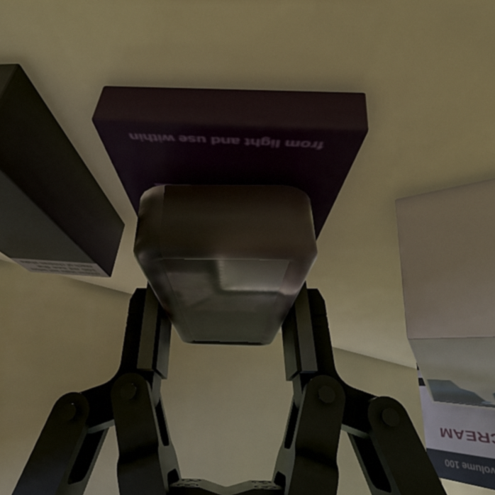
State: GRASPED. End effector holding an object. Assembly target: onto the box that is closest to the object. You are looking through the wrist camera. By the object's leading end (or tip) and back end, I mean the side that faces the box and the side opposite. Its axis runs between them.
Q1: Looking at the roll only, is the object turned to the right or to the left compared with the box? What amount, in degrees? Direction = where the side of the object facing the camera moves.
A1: right, 1.2°
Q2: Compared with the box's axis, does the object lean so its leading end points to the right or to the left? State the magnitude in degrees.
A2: left, 5.2°
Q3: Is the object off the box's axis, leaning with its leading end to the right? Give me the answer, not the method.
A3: no
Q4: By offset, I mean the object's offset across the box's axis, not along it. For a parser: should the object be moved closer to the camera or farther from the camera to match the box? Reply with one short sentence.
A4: It should be moved farther from the camera.
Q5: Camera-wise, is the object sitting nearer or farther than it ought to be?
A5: nearer
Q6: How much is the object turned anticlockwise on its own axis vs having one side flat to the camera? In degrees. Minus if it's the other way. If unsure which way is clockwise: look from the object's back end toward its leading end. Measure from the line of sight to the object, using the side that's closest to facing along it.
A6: 0.5
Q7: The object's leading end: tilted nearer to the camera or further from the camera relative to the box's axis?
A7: further
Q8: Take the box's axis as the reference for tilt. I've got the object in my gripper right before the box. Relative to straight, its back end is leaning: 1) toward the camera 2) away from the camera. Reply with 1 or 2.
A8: 1
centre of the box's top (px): (227, 260)
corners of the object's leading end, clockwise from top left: (140, 180), (314, 180), (268, 308), (185, 306)
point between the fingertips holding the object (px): (226, 292)
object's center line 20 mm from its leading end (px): (225, 315)
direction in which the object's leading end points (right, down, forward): [0.03, -0.91, 0.42]
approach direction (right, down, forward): [0.12, -0.91, 0.39]
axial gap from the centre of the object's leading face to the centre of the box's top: 5.7 mm
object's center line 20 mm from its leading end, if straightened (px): (220, 315)
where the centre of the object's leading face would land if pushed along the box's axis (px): (227, 253)
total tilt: 5.4°
